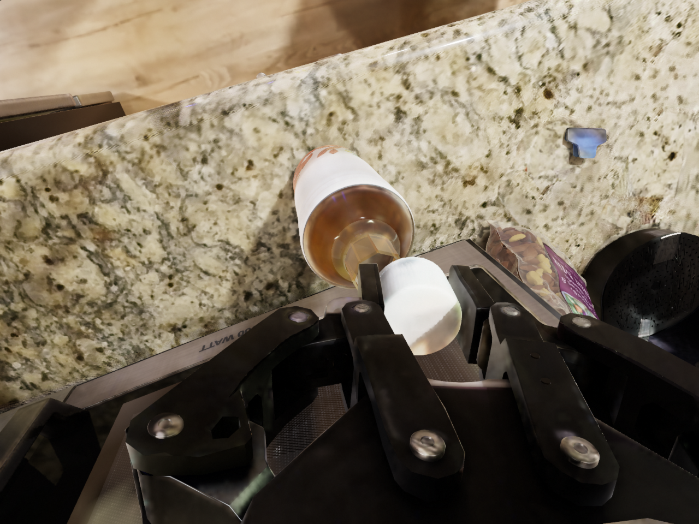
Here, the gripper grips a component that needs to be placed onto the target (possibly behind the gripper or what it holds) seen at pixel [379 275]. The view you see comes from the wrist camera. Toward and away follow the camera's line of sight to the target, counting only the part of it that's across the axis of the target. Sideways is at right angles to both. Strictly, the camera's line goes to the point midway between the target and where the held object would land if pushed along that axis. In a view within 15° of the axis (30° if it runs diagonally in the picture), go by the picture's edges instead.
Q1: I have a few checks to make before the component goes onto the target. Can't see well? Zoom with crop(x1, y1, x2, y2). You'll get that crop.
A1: crop(340, 160, 500, 320)
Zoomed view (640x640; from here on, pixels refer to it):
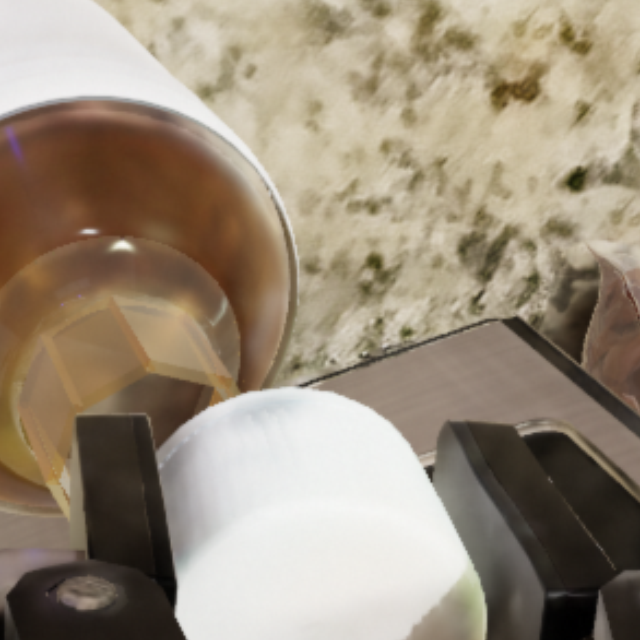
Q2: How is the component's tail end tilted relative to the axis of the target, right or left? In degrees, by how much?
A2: Left, 9 degrees
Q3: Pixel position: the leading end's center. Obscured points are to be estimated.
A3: [280, 524]
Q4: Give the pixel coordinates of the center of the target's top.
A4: [158, 464]
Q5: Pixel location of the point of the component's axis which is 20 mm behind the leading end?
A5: [310, 633]
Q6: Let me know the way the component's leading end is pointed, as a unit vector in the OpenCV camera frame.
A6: [0.00, -0.43, 0.90]
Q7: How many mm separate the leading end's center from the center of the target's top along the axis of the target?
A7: 19.8 mm
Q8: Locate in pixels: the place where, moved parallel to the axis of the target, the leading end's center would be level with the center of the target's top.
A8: [229, 443]
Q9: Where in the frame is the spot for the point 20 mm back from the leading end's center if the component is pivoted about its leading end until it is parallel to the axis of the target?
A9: [345, 625]
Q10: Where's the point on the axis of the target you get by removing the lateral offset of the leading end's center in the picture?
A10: [203, 547]
